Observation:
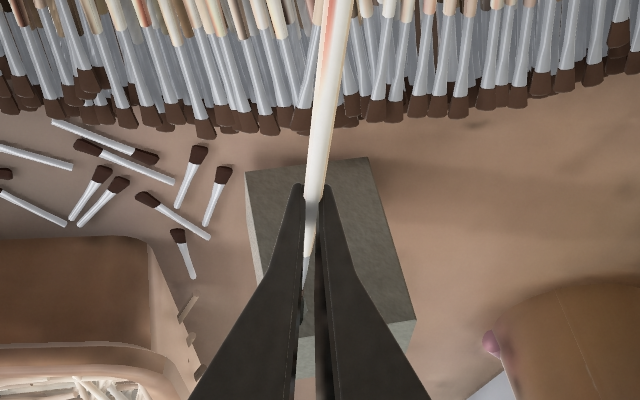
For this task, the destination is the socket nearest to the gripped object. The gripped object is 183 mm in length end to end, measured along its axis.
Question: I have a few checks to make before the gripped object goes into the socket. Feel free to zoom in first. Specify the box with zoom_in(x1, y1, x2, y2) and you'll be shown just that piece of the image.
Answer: zoom_in(260, 250, 360, 350)
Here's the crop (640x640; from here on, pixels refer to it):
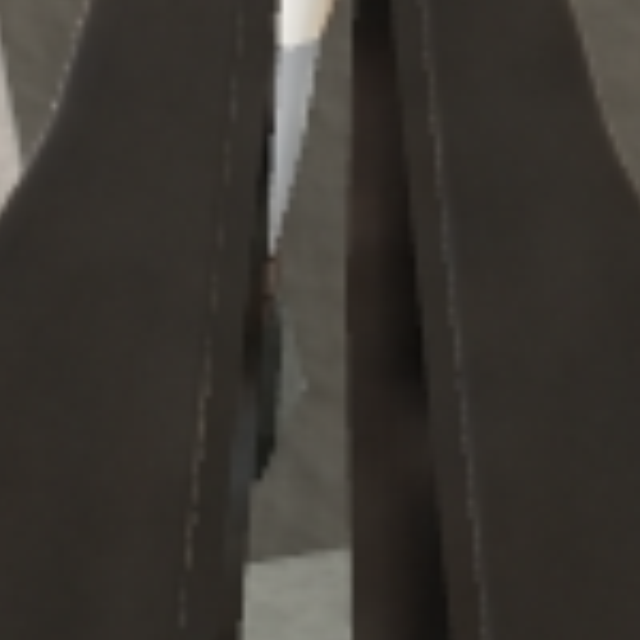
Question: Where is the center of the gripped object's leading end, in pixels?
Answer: (256,272)
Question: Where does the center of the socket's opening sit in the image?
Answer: (241,390)
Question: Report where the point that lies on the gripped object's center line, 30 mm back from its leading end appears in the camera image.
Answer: (281,88)
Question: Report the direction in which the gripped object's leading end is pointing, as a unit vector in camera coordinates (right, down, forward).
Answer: [-0.06, 0.39, 0.92]
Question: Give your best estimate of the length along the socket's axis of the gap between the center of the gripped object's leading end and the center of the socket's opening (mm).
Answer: 8 mm
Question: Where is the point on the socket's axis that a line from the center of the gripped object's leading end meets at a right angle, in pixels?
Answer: (246,316)
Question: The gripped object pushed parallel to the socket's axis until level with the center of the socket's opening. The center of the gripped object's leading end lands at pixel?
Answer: (251,348)
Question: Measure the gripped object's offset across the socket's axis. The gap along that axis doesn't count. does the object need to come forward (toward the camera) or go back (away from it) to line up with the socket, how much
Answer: forward, 3 mm
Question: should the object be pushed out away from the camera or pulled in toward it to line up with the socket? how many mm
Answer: pulled in toward the camera, 3 mm
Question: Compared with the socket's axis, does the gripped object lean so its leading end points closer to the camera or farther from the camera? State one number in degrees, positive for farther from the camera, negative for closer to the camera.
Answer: 13
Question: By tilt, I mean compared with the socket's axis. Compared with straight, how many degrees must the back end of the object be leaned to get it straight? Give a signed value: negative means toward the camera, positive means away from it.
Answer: +13°
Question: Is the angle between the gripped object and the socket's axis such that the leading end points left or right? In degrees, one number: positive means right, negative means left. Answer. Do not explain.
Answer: -1
